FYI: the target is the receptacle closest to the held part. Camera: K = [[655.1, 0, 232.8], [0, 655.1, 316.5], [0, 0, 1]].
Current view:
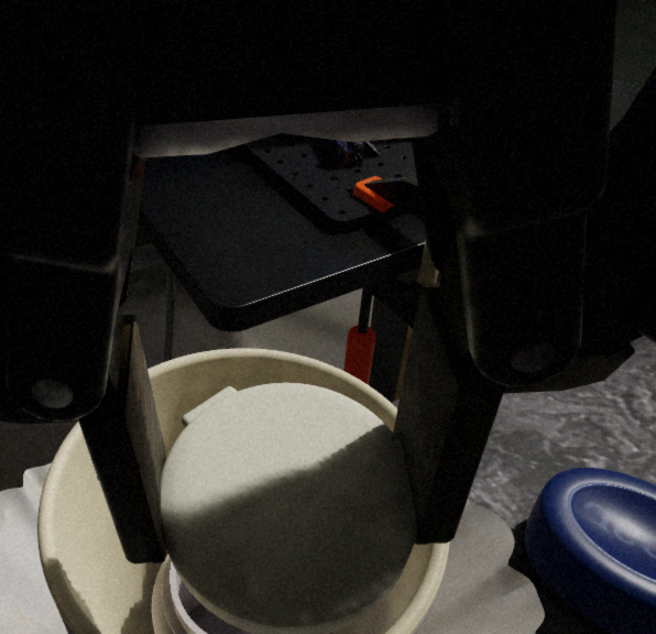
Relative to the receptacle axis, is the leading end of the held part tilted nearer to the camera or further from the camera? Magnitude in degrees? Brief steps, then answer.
If it were straight, the held part would be seen about 33° from end-on
It's seen about 26° from end-on
Its top leans 33 - 26 = 7° nearer to the camera, so its leading end points further from the camera
So: Further, 7°
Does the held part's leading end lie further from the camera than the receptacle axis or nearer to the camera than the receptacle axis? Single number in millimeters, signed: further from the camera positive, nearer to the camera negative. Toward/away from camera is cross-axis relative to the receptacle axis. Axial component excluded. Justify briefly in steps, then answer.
Leading end at (286, 507), receptacle at (242, 485)
Gap along the axis ≈ 17.8 mm
Pushed straight in, it lands at (284, 559)
Its miss has a component of 73.2 px nearer to the camera
Scale that way ≈ 4.39 px/mm
Offset = 73.2 / 4.39 = 16.7 mm
So: -16.7
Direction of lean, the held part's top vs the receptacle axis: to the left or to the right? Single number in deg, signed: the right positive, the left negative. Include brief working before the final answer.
Leading end at (286, 507)
10 mm back along its center line: (285, 479)
If it were straight, that would be at (287, 472)
The difference has a component of 2.2 px to the left
At about 6.11 px/mm, that's 2.2 / 6.11 = 0.4 mm
Its top leans asin(0.4 / 10) = 2° that way, so its leading end points to the right
So: -2
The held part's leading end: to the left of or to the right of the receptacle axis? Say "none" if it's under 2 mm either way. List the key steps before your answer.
Leading end at (286, 507), receptacle at (242, 485)
Gap along the axis ≈ 17.8 mm
Pushed straight in, it lands at (284, 559)
Its miss has a component of 41.5 px to the right
Scale that way ≈ 4.95 px/mm
Offset = 41.5 / 4.95 = 8.4 mm
So: Right
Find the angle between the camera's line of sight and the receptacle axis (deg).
35°
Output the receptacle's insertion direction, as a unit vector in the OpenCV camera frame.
[0.03, 0.76, 0.65]
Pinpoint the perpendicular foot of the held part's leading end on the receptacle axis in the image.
(240, 432)
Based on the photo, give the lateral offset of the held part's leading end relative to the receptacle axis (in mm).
18.6 mm
